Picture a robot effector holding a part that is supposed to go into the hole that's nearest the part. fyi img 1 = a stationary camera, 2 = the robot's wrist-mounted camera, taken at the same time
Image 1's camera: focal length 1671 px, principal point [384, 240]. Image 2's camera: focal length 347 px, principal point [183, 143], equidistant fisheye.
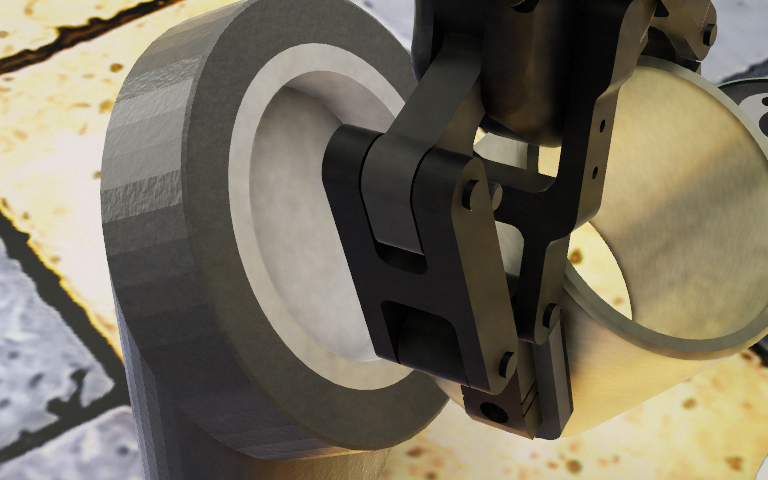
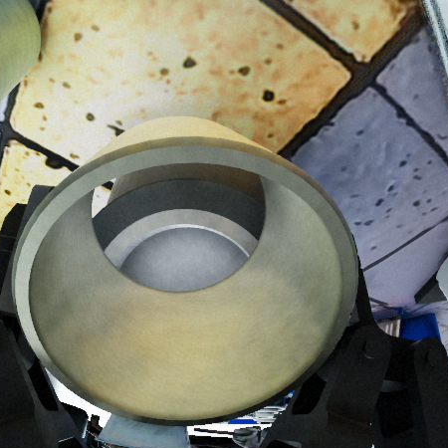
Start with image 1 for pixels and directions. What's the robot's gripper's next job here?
Swing the part's back end 15° toward the bottom of the picture and 23° further from the camera, pivoting on its leading end. Shift the part 27.7 mm toward the top of the picture and 21.5 mm nearer to the camera. Then slide it straight in.

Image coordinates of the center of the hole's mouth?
[349, 214]

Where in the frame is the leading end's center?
[522, 297]

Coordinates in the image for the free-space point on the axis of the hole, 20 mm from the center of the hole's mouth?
[416, 198]

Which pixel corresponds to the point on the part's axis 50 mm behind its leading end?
[638, 218]

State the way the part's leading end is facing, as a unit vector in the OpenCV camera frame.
[-0.42, 0.37, 0.83]

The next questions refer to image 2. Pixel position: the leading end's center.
[179, 216]

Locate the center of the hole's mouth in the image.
[183, 305]

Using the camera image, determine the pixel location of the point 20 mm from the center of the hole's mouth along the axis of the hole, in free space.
[178, 312]

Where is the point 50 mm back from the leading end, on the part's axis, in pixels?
[186, 294]

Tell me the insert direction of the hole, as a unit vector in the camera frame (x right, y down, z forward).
[0.10, 0.32, 0.94]

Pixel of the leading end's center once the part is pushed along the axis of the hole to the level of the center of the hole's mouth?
[186, 223]

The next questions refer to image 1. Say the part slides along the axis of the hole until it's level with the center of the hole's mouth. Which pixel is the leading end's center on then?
[424, 316]

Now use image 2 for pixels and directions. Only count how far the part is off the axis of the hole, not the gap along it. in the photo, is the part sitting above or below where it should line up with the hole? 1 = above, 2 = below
1

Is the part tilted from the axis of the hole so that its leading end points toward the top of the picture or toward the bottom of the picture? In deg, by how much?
up, 26°
